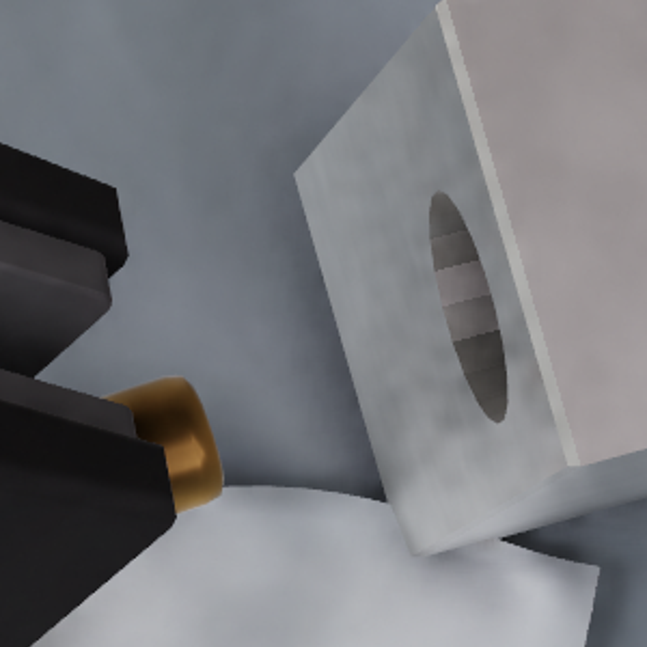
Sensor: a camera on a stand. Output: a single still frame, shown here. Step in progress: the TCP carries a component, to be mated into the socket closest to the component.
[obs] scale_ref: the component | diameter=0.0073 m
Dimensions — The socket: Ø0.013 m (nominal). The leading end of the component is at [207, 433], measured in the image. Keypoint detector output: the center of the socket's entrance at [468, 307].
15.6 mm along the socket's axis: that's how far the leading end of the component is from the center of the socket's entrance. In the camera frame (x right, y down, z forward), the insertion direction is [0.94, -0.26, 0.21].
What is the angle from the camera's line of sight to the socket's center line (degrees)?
77.9 deg
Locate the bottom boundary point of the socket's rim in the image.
[499, 424]
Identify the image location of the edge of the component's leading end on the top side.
[186, 368]
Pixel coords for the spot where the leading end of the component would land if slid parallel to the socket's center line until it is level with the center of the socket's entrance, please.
[480, 360]
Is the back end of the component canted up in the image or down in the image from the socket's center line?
down
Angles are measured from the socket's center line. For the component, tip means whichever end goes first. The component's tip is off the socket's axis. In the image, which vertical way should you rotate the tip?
Down
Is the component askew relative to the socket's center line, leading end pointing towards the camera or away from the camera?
towards
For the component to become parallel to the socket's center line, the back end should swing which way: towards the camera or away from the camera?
towards
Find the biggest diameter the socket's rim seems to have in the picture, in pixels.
241 px
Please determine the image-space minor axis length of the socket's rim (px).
51 px
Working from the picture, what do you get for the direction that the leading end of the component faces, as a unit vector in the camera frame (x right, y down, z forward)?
[0.94, -0.31, 0.16]
